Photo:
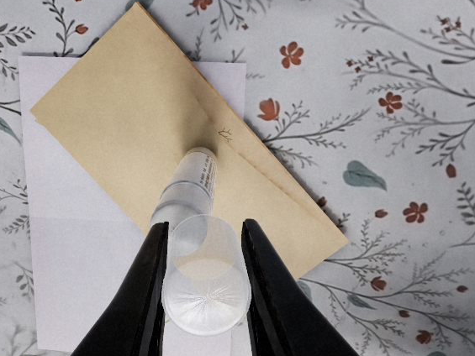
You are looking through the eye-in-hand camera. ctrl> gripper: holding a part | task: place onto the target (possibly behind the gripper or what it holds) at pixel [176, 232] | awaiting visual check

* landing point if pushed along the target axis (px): [205, 237]
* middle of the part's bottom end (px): [204, 247]
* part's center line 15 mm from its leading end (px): [205, 274]
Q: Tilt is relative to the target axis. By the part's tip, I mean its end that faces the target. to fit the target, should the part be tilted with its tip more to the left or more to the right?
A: right
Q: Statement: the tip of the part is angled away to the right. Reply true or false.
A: false
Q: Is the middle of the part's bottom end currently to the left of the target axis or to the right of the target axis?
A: right
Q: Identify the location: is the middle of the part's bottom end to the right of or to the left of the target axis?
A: right
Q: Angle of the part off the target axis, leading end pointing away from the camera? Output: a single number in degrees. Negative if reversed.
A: 2.3
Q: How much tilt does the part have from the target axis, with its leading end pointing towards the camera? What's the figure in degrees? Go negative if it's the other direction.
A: -2.3
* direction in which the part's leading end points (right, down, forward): [-0.04, -0.13, 0.99]
